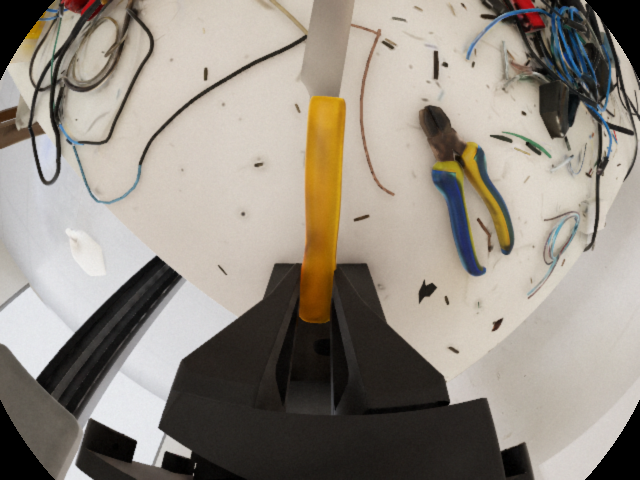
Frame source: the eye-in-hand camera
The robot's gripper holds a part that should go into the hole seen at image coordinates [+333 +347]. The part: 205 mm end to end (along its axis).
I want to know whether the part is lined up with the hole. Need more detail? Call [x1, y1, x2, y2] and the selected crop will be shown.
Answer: [220, 230, 400, 410]
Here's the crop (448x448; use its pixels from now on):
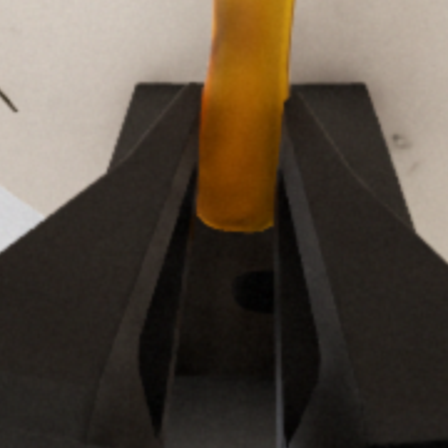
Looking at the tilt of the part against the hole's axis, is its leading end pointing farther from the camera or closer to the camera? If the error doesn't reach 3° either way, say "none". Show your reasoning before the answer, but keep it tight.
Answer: If it were straight, the part would be seen about 48° from end-on
It's seen about 48° from end-on
Its back end leans 48 - 48 = 0°
Answer: none
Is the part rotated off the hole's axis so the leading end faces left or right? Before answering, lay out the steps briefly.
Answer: Leading end at [236, 222]
30 mm back along its center line: [244, 98]
If it were straight, that would be at [235, 98]
The difference has a component of 9.3 px right
At about 5.53 px/mm, that's 9.3 / 5.53 = 1.7 mm
Its back end leans asin(1.7 / 30) = 3° that way, so its leading end points left
Answer: left
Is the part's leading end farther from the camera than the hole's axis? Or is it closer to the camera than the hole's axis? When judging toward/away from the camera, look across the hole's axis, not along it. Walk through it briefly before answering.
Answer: Leading end at [236, 222], hole at [281, 291]
Gap along the axis ≈ 8.2 mm
Pushed straight in, it lands at [237, 250]
Its miss has a component of 39.8 px farther from the camera
Scale that way ≈ 3.39 px/mm
Offset = 39.8 / 3.39 = 11.7 mm
Answer: farther
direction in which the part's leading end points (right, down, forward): [-0.06, 0.92, 0.40]
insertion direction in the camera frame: [0.00, 0.92, 0.39]
